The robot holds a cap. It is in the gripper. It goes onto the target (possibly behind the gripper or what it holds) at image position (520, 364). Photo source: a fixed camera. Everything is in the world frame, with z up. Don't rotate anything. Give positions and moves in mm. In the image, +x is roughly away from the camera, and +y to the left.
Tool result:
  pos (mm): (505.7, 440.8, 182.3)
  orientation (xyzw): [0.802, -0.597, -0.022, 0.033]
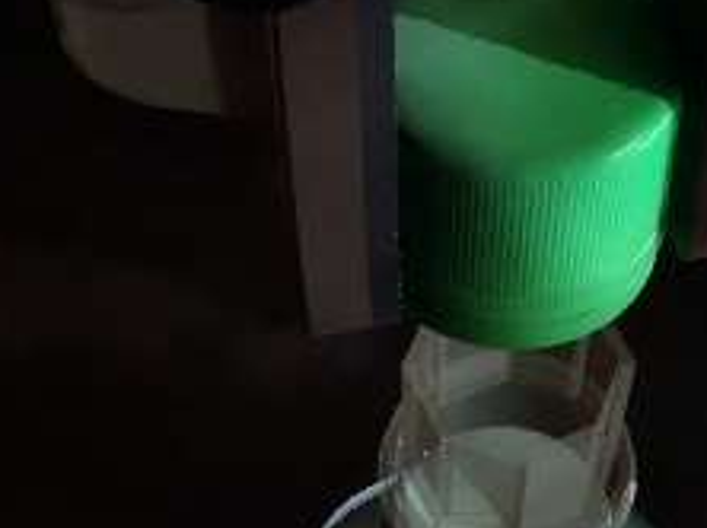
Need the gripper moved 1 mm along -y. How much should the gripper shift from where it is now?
(0.0, -1.0, 0.0)
